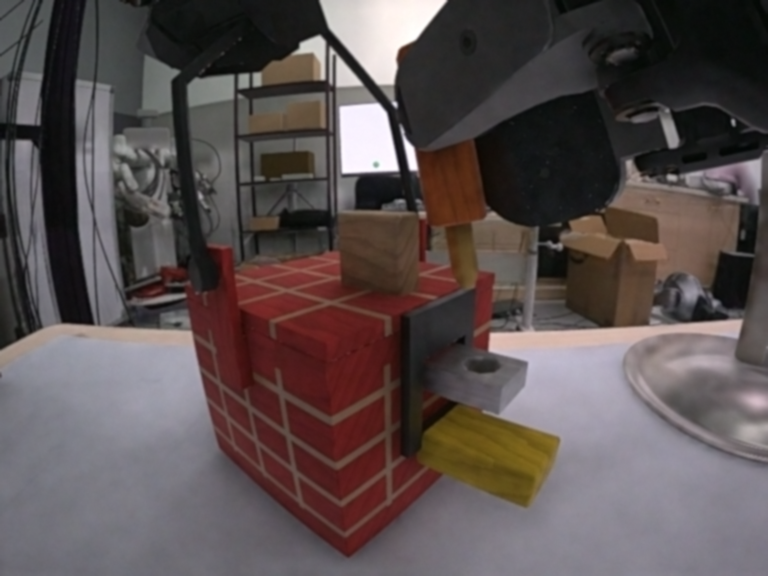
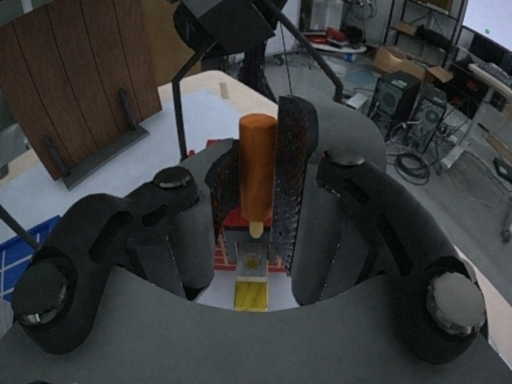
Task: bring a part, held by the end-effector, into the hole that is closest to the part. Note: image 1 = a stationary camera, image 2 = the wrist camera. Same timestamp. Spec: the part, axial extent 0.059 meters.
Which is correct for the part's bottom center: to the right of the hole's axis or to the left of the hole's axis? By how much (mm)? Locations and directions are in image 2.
right, 2.0 mm
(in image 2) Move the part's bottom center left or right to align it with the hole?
left
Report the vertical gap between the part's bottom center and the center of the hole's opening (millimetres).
17.3 mm
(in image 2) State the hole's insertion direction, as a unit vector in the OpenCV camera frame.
[-0.01, 0.64, 0.76]
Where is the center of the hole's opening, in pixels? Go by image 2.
(251, 261)
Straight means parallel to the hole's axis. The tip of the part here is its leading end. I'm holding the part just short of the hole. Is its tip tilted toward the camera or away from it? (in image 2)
Toward the camera.
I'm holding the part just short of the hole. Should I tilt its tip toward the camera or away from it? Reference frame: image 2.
Away from the camera.
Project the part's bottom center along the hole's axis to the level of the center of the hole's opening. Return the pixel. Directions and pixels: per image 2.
(255, 251)
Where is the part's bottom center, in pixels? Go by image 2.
(256, 235)
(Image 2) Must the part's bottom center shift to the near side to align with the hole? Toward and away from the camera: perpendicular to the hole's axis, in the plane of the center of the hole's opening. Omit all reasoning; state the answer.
yes
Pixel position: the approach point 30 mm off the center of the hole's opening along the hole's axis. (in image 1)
(489, 236)
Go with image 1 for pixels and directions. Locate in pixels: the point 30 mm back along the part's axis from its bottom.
(446, 160)
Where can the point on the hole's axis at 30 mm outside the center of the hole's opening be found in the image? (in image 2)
(251, 232)
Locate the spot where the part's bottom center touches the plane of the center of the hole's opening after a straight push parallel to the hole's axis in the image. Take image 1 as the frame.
(464, 355)
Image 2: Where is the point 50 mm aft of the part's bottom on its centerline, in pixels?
(257, 142)
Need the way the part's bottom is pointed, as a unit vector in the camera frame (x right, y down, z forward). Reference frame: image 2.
[-0.01, 0.78, 0.62]
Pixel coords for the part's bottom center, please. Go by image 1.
(467, 288)
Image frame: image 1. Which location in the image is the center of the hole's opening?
(481, 364)
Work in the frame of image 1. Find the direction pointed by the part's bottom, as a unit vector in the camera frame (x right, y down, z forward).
[0.17, 0.98, 0.14]
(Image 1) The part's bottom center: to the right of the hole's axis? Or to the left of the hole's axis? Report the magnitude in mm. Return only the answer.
left, 4.5 mm
